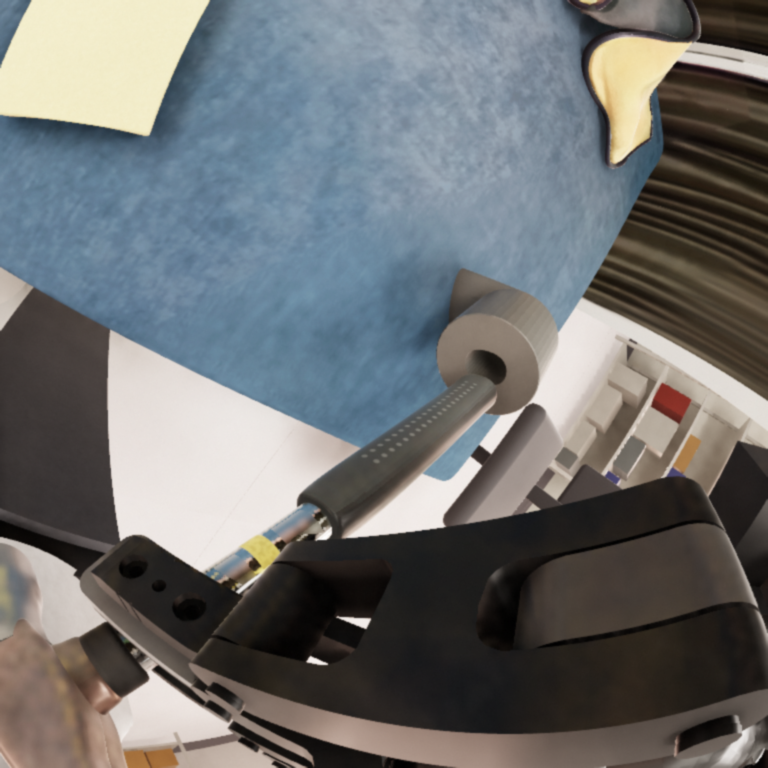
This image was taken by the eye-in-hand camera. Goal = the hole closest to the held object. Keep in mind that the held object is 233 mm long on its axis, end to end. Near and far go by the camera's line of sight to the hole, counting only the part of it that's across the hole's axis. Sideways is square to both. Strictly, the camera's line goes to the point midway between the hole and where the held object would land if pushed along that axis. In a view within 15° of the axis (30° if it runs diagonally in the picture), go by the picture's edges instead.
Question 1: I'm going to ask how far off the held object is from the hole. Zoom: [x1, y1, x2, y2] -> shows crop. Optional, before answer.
[360, 340, 590, 570]
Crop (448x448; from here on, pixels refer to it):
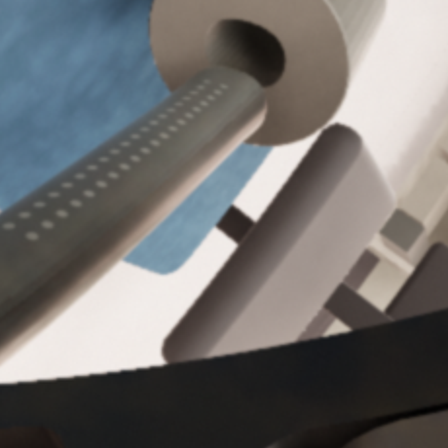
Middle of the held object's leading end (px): (230, 97)
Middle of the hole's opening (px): (244, 53)
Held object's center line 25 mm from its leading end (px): (196, 126)
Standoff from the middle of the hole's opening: 11 mm
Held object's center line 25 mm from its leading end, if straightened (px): (193, 144)
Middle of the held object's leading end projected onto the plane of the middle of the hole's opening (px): (245, 78)
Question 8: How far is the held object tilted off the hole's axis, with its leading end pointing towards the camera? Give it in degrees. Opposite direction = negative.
-12
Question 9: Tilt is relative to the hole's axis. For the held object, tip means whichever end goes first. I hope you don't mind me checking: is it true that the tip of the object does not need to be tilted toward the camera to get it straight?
No
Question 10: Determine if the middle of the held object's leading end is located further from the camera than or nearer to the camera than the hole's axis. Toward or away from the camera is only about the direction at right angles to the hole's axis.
Further
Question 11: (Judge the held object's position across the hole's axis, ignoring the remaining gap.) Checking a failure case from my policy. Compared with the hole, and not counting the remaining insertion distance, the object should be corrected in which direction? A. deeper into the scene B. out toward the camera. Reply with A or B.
B
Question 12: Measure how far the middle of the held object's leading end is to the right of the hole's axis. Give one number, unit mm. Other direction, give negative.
5
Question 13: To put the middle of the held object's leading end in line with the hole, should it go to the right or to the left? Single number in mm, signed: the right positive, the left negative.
-5
